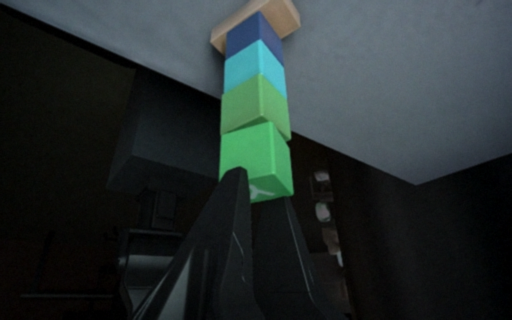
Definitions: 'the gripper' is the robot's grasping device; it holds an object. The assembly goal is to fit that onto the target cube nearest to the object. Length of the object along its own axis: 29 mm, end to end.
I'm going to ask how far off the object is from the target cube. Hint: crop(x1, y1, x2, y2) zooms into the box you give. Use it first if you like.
crop(180, 90, 330, 240)
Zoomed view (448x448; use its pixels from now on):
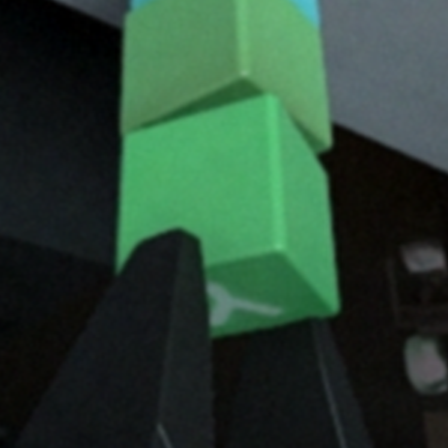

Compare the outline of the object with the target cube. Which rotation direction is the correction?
Counterclockwise

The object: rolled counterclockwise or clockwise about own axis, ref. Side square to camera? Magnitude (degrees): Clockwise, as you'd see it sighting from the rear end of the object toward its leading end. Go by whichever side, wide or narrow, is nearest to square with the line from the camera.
counterclockwise, 23°

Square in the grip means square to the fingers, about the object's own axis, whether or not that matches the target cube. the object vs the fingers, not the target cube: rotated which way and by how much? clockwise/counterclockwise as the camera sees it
clockwise, 15°

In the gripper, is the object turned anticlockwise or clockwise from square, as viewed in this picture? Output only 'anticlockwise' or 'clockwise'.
clockwise

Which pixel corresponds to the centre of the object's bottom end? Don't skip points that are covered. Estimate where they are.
(228, 154)

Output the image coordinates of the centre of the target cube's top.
(227, 143)

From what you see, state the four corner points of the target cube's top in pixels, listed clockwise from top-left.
(114, 137), (245, 72), (336, 149), (213, 199)

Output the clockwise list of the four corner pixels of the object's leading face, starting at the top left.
(118, 132), (273, 88), (328, 173), (191, 206)

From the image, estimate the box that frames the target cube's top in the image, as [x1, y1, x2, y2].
[114, 72, 336, 199]

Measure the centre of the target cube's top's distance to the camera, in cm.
15.1 cm

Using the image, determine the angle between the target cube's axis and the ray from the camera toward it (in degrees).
56°

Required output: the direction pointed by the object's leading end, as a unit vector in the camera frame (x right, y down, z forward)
[-0.02, -0.87, 0.49]

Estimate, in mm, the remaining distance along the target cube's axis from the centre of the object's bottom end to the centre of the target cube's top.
2 mm

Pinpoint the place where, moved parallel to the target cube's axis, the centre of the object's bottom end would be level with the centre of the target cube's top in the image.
(227, 144)
